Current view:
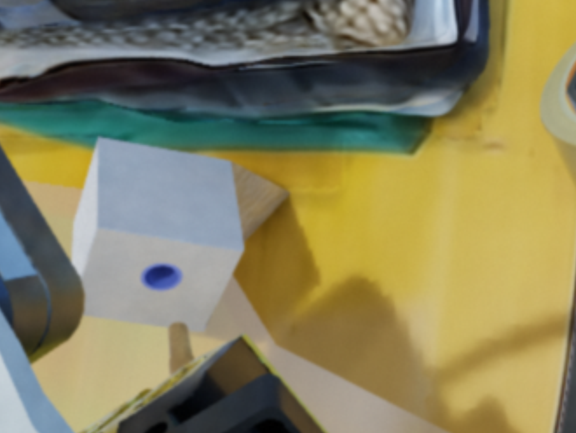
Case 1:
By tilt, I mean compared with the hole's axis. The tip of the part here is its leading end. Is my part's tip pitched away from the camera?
Yes.
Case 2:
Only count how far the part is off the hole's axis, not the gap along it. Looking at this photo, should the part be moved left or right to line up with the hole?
It should be moved left.
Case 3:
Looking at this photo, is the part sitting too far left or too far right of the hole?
It's sitting too far right.
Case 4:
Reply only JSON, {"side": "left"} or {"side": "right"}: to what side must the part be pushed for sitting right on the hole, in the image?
{"side": "left"}
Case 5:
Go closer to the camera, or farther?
Farther.
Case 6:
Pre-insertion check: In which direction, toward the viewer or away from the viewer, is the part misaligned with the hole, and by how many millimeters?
Toward the viewer, 2.2 mm
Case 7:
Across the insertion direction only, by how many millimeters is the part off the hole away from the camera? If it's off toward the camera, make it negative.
-2.2 mm
